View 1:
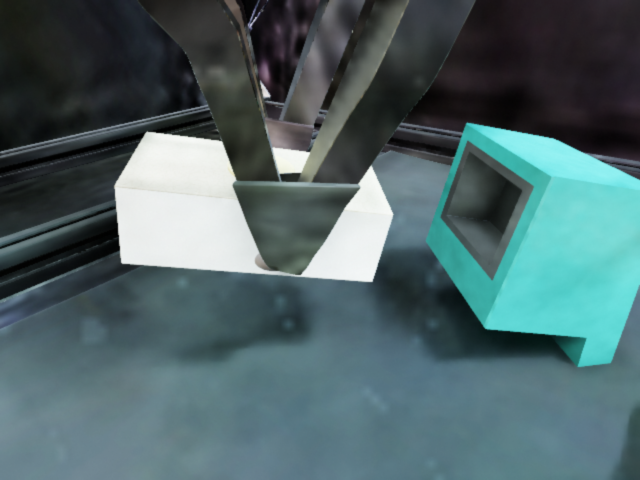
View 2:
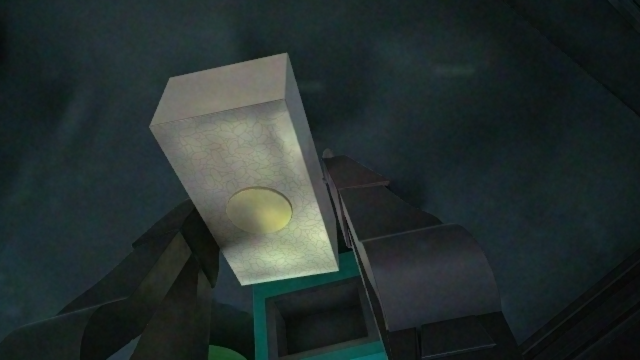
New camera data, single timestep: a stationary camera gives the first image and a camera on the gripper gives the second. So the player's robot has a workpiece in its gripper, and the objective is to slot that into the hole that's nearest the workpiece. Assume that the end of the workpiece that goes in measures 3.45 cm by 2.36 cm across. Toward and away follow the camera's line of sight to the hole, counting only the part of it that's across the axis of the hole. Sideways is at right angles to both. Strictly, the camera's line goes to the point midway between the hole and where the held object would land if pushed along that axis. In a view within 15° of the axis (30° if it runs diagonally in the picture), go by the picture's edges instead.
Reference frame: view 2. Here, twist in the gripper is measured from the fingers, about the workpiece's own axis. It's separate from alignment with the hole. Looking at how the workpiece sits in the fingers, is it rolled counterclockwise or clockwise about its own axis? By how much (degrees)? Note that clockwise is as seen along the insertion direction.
clockwise, 5 deg

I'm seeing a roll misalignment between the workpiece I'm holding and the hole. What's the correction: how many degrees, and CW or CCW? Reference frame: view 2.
6° CCW

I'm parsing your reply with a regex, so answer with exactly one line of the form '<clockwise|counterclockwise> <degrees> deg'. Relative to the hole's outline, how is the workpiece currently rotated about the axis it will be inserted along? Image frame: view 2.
clockwise 6 deg

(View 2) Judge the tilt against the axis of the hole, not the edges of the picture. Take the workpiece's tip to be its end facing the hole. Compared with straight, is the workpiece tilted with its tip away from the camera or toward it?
It's tilted with its tip toward the camera.

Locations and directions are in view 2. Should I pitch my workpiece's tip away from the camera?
Yes.

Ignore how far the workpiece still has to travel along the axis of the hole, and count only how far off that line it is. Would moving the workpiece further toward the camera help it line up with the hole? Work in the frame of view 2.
Yes

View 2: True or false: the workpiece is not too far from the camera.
False
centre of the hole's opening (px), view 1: x=478, y=204
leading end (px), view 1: x=370, y=217
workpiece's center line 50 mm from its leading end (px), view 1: x=205, y=200
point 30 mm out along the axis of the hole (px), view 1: x=390, y=191
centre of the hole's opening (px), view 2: x=318, y=318
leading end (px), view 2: x=290, y=251
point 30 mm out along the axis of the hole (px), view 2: x=301, y=276
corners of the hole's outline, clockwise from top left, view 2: x=274, y=301, x=355, y=281, x=368, y=336, x=278, y=357
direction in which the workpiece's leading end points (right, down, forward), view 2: [0.21, 0.71, 0.67]
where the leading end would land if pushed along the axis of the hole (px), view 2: x=311, y=300
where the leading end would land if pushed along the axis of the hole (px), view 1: x=471, y=231
